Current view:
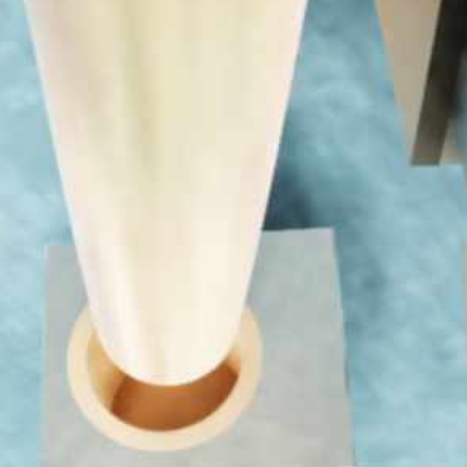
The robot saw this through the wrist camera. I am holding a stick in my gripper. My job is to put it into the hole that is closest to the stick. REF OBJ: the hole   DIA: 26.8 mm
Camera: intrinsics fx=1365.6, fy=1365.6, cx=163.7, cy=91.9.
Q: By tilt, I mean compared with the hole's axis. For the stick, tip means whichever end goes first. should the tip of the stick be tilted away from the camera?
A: no
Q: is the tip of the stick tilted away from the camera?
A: yes
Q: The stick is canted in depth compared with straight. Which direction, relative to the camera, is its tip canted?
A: Away from the camera
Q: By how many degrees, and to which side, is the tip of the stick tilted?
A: 4° to the left
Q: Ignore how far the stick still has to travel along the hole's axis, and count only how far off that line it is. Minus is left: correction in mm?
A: -2.2 mm
